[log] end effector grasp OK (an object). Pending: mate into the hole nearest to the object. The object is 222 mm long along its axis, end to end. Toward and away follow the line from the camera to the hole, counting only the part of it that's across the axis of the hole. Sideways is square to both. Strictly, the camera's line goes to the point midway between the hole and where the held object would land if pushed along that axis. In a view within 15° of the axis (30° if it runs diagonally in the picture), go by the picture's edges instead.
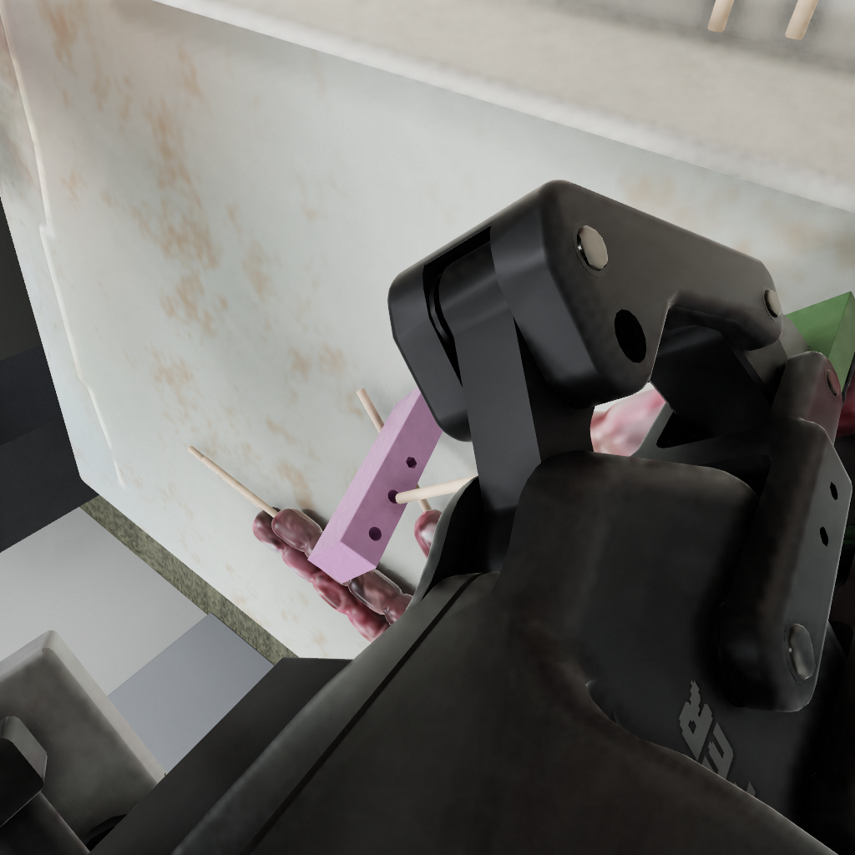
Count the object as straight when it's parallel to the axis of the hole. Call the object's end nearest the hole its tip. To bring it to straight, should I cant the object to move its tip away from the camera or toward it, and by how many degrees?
Tip away from the camera, 2°

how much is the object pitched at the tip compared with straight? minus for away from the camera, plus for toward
+2°

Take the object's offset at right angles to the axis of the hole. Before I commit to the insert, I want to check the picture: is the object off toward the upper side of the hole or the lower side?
It's off toward the lower side in the picture.

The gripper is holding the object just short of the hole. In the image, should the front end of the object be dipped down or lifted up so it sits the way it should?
down

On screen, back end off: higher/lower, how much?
Lower, 10°
